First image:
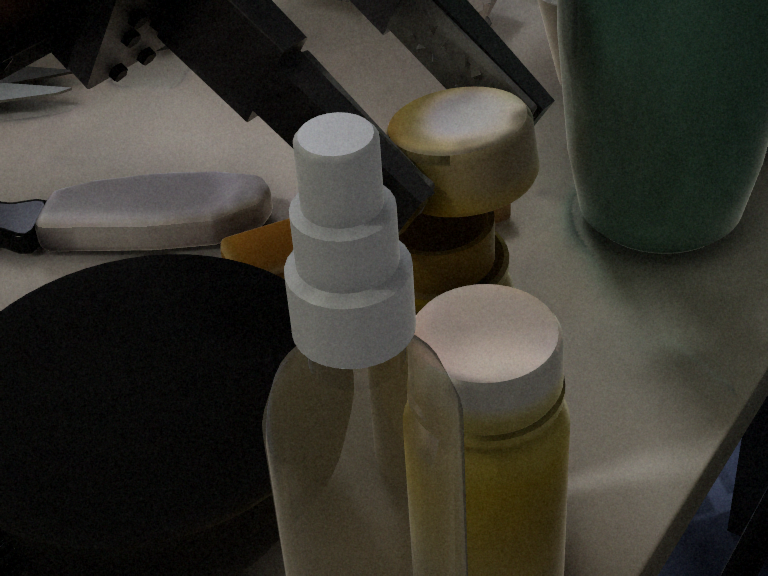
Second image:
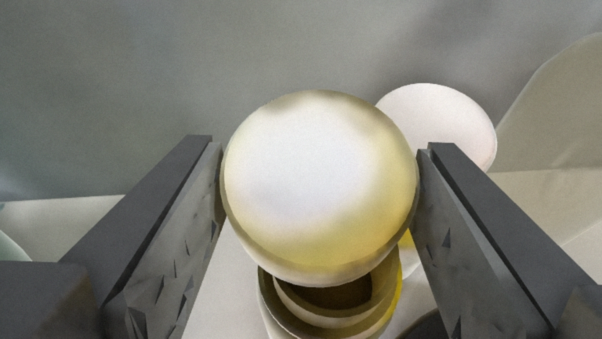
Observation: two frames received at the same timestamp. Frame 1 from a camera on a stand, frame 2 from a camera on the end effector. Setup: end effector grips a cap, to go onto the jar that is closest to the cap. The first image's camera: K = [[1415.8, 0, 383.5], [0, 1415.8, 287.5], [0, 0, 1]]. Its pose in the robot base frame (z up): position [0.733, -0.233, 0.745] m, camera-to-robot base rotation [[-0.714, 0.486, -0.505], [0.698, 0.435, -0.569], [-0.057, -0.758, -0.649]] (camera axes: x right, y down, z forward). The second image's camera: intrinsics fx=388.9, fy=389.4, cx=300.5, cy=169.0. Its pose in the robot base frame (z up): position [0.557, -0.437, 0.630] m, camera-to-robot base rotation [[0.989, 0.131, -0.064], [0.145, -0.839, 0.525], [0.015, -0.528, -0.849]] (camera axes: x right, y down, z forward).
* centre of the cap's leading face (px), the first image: (465, 178)
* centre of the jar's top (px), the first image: (434, 217)
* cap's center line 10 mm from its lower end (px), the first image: (459, 138)
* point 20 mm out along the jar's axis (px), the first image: (431, 142)
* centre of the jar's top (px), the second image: (334, 249)
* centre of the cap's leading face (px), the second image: (316, 200)
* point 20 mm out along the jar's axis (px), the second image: (345, 205)
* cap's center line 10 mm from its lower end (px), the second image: (318, 179)
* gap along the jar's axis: 10.5 mm
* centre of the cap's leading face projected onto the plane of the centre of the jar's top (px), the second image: (314, 223)
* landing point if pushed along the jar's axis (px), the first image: (466, 217)
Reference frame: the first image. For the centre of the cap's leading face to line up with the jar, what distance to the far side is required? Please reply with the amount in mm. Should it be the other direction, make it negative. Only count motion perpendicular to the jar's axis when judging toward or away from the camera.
+0.3
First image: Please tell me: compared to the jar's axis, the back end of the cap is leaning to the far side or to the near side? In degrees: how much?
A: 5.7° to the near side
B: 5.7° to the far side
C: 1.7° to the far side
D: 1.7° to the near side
B
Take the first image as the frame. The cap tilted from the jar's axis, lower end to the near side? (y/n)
yes
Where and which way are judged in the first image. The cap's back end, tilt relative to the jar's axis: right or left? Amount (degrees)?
left, 6.0°
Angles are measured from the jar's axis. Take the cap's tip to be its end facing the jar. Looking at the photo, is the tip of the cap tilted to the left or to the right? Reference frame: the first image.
To the right.
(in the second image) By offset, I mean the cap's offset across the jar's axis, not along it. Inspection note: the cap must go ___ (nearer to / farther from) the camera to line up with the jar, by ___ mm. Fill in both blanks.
Nearer to, 5.0 mm
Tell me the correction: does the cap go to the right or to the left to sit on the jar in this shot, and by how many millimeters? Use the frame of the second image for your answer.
To the right, 5.0 millimeters
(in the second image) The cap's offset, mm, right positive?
-5.0 mm
